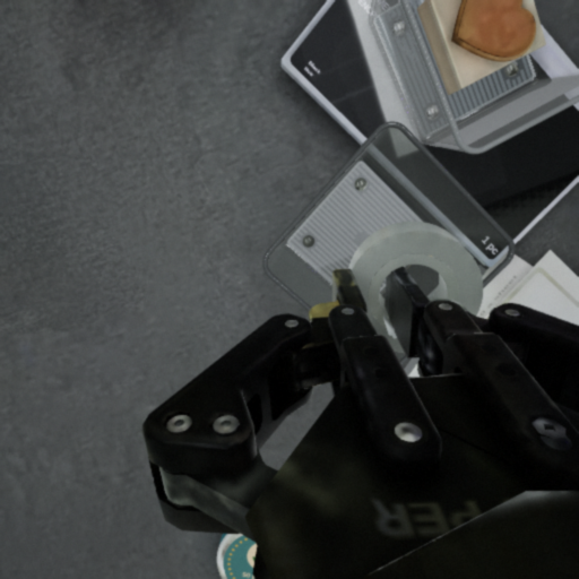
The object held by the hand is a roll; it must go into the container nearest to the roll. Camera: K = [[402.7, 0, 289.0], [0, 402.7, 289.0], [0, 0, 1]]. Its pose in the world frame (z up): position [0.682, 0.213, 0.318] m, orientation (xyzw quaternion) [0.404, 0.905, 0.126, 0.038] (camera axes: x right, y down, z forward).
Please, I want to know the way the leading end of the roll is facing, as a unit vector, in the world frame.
[-0.21, 0.06, -0.98]
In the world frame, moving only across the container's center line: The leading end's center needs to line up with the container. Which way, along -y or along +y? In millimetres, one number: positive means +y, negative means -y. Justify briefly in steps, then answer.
Move right ≈ 0.0 mm, along [-0.67, 0.74, 0.00]
Move toward the bottom of the picture ≈ -4.7 mm, along [0.74, 0.67, 0.00]
y: 0.0 × 0.74 + -4.7 × 0.67 = -3.1 mm
Answer: -3.1
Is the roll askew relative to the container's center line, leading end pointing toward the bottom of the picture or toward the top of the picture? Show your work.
Leading end at (407, 280)
10 mm back along its center line: (410, 288)
If it were straight, that would be at (415, 285)
The difference has a component of 2.6 px toward the bottom of the picture
At about 2.27 px/mm, that's 2.6 / 2.27 = 1.1 mm
Its tail end leans asin(1.1 / 10) = 6° that way, so its leading end points toward the top of the picture
Answer: Up
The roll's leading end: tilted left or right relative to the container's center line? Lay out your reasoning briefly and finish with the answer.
Leading end at (407, 280)
10 mm back along its center line: (410, 288)
If it were straight, that would be at (415, 285)
The difference has a component of 4.3 px left
At about 2.32 px/mm, that's 4.3 / 2.32 = 1.9 mm
Its tail end leans asin(1.9 / 10) = 11° that way, so its leading end points right
Answer: Right
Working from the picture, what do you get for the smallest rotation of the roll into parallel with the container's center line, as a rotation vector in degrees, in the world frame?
[-4, -12, 0]
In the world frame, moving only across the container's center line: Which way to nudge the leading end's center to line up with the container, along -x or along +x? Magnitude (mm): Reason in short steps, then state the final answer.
Move right ≈ 0.0 mm, along [-0.67, 0.74, 0.00]
Move toward the bottom of the picture ≈ -4.7 mm, along [0.74, 0.67, 0.00]
x: 0.0 × -0.67 + -4.7 × 0.74 = -3.5 mm
Answer: -x, 3.5 mm
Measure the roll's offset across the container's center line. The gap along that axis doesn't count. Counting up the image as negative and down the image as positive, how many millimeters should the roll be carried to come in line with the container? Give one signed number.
-4.7 mm
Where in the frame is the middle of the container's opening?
(390, 257)
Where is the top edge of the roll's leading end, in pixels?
(413, 220)
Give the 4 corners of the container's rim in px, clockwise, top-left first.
(392, 118), (518, 250), (388, 375), (260, 265)
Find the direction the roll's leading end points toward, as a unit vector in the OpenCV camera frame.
[0.15, -0.36, 0.92]
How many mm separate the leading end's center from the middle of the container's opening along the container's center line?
29.9 mm
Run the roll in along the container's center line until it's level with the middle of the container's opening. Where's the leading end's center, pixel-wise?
(389, 266)
